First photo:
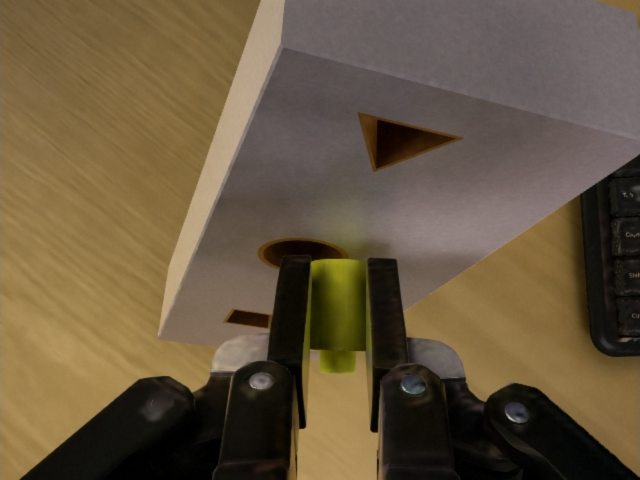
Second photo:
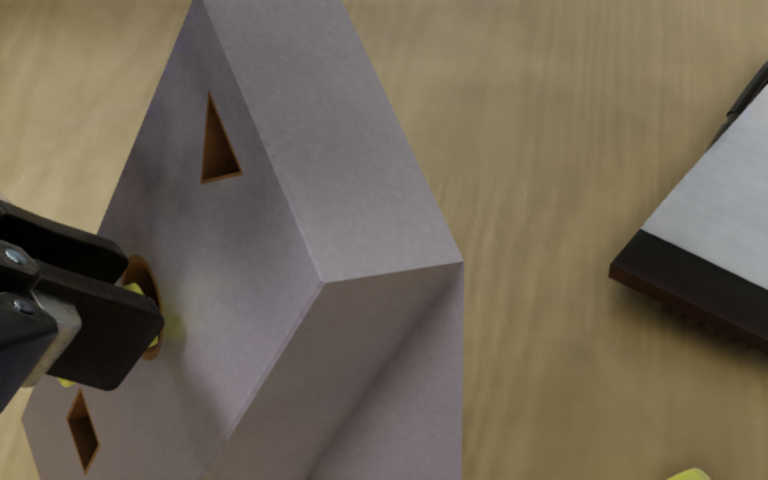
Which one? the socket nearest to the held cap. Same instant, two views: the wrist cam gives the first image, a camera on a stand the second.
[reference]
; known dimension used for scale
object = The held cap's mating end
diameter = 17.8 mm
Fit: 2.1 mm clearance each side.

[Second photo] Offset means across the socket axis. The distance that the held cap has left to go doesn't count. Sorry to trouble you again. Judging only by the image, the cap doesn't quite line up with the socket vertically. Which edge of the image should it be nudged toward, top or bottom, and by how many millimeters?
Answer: Top, 1 mm
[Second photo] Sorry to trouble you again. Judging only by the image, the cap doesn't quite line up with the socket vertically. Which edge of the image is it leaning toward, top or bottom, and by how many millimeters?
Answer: Bottom, 1 mm
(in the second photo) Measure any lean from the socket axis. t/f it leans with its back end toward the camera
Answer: false
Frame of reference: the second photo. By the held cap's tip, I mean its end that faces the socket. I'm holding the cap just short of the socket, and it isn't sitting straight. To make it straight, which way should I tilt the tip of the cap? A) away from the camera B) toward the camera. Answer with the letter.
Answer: A
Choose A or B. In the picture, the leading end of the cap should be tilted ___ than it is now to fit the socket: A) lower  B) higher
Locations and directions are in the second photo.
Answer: A
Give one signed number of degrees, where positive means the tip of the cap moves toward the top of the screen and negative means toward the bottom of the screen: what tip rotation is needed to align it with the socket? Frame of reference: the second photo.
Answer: -12
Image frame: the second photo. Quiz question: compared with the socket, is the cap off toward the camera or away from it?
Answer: Toward it
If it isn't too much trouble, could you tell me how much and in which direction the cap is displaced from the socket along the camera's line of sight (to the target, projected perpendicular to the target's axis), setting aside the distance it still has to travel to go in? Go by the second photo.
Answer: 12 mm toward the camera
